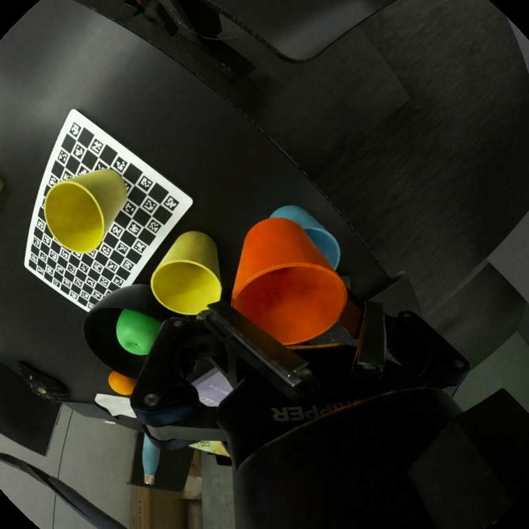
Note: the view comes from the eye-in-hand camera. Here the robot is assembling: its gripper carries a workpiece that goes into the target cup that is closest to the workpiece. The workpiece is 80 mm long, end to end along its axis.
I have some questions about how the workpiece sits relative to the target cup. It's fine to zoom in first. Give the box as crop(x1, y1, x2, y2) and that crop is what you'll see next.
crop(130, 140, 350, 360)
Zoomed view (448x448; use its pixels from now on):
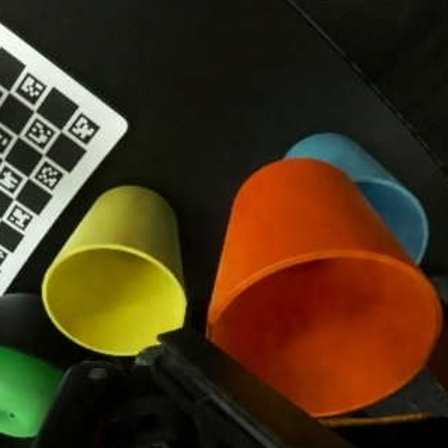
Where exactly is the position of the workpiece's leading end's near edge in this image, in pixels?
[276, 160]
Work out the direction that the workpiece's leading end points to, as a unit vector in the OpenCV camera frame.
[-0.08, -0.60, 0.80]
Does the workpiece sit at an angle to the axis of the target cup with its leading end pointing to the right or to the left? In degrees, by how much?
Right, 1°
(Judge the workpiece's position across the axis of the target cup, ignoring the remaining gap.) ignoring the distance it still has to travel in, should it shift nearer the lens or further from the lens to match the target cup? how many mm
further from the lens, 32.4 mm
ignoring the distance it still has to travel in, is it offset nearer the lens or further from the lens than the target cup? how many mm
nearer the lens, 32.4 mm
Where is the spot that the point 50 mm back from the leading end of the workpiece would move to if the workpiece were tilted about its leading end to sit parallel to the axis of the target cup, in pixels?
[315, 285]
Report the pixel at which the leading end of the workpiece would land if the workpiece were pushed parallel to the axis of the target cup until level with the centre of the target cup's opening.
[295, 208]
